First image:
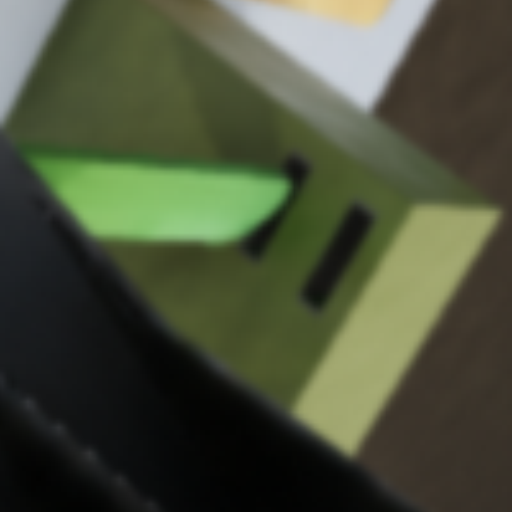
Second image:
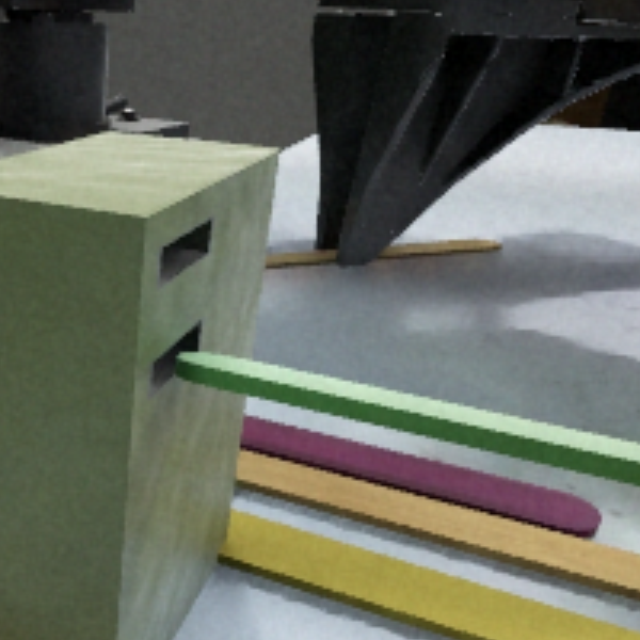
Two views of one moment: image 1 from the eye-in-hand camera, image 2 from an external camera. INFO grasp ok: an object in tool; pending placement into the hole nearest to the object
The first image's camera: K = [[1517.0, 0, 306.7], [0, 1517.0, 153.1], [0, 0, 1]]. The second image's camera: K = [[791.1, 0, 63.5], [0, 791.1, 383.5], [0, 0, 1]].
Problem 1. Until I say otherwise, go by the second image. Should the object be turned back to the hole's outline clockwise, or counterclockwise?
counterclockwise

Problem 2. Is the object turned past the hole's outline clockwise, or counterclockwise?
clockwise
